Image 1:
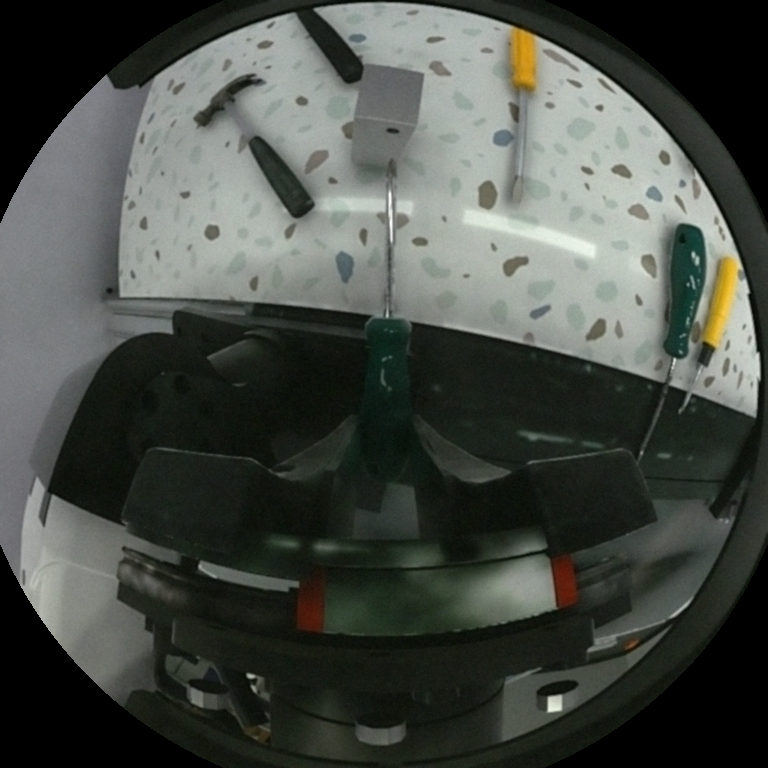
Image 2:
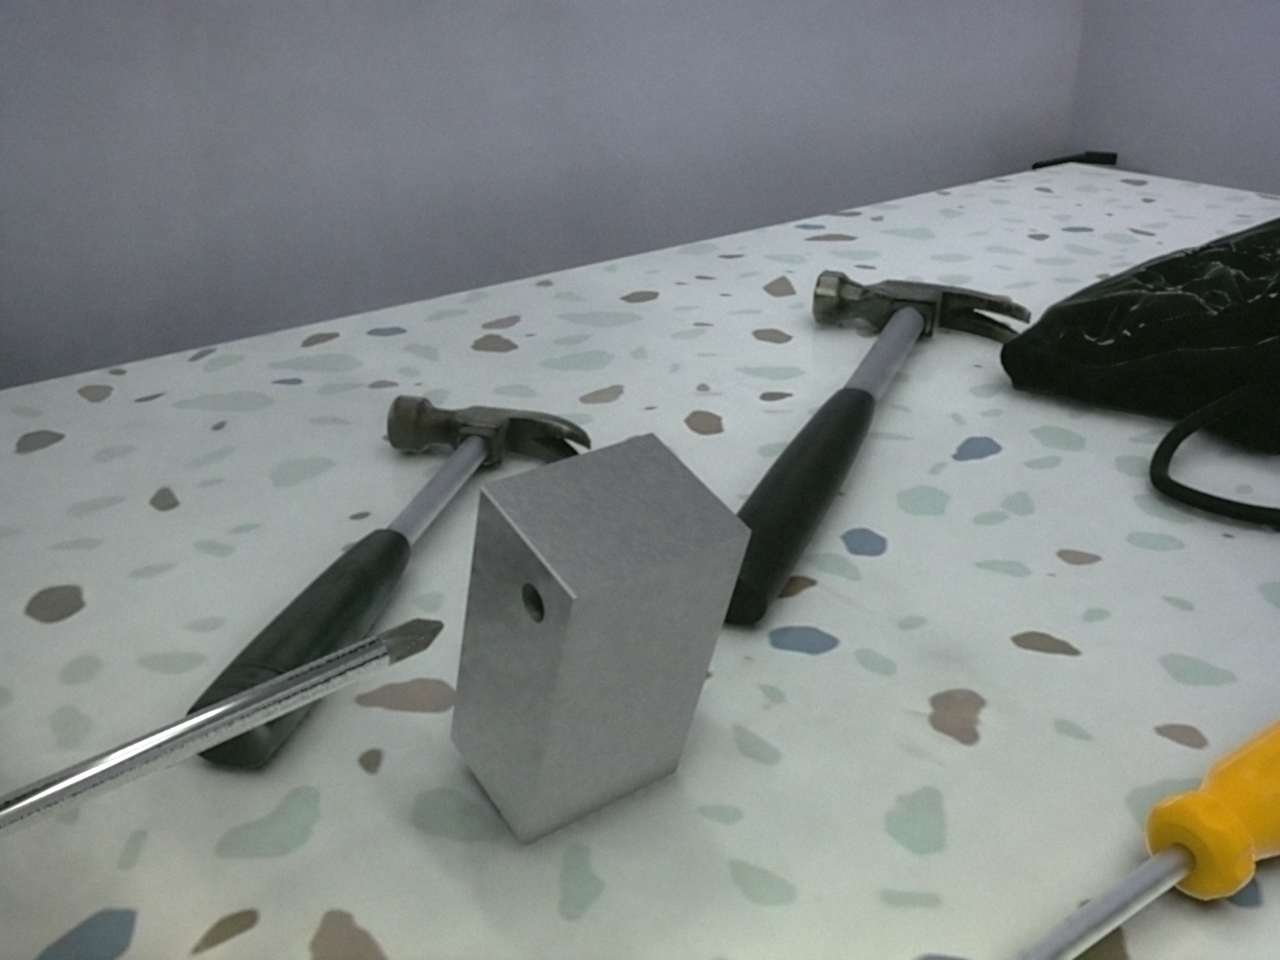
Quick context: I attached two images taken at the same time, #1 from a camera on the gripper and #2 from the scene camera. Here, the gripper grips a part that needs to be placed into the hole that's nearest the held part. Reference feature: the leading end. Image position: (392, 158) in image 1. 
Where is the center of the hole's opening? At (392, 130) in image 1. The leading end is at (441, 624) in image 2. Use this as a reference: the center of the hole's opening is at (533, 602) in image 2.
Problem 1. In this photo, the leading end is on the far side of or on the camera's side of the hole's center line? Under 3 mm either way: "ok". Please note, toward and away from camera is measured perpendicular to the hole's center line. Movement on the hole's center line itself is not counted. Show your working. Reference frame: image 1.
Image 1: leading end at (392, 158), hole at (392, 130)
Image 2: leading end at (441, 624), hole at (533, 602)
Let g be the gap along the axis, d the offset away from image 1's camera, and s the offset to the right in image 1
s ≈ 1.4 mm
In image 1 it looks 13.1 mm out along the axis: 0.89 g + 0.46 d = 13.1
In image 2 it looks -1.7 mm across the axis (down is positive): 0.68 d + 0.73 s = -1.7
Solving: g = 16.8 mm, d = -4.0 mm
So: camera's side

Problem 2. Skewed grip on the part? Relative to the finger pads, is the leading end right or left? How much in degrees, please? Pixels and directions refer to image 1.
right, 2°

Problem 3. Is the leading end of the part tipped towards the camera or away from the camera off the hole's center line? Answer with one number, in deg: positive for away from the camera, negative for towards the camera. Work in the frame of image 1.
+2

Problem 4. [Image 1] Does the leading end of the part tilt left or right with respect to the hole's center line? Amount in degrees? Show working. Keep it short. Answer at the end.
Leading end at (392, 158)
50 mm back along its center line: (389, 263)
If it were straight, that would be at (377, 263)
The difference has a component of 11.8 px right
At about 2.31 px/mm, that's 11.8 / 2.31 = 5.1 mm
Its rear end leans asin(5.1 / 50) = 6° that way, so its leading end points left
So: left, 6°
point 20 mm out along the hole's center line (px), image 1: (387, 166)
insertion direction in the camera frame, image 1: [0.12, -0.91, -0.39]
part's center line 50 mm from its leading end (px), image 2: (98, 775)
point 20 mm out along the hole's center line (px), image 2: (417, 646)
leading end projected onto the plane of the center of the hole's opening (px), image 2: (539, 588)
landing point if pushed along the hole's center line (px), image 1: (396, 127)

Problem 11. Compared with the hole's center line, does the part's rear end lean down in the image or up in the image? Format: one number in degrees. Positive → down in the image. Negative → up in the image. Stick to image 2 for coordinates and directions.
+3

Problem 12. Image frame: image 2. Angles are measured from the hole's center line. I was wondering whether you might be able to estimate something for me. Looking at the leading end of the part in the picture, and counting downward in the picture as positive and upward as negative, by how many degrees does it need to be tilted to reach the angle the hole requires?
+3°
